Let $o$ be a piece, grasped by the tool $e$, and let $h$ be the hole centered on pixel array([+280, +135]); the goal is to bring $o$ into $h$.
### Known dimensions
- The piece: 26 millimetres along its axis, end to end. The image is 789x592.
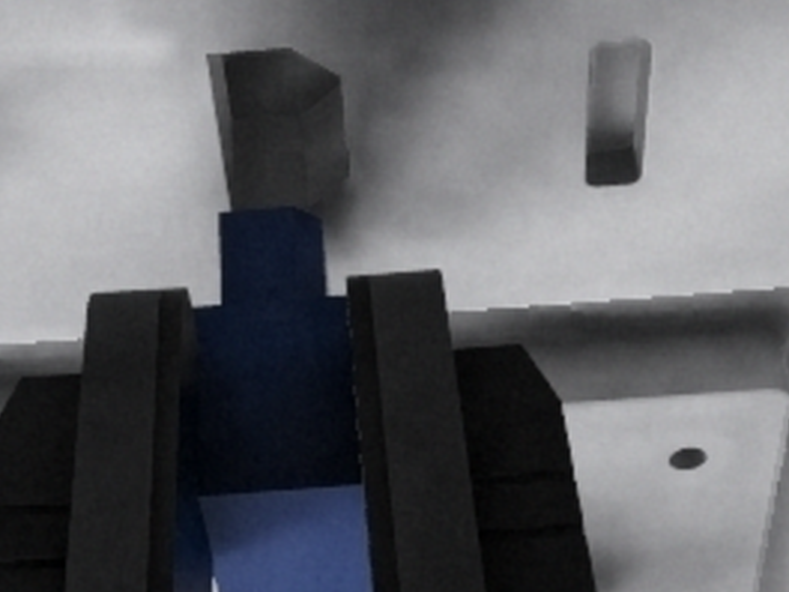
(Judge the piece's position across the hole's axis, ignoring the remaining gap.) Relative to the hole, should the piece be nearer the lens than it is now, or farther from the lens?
Nearer
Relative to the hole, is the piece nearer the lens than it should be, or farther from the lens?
Farther
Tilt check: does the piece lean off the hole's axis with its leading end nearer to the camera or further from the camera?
Nearer
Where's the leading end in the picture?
[278, 265]
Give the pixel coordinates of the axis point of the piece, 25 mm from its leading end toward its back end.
[291, 545]
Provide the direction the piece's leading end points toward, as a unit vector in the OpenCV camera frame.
[-0.03, -0.78, 0.63]
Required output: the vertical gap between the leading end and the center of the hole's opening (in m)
0.0049 m
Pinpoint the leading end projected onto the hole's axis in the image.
[281, 181]
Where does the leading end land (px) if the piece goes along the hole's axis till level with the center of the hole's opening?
[276, 220]
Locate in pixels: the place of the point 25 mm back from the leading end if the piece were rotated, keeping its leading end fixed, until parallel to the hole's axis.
[287, 528]
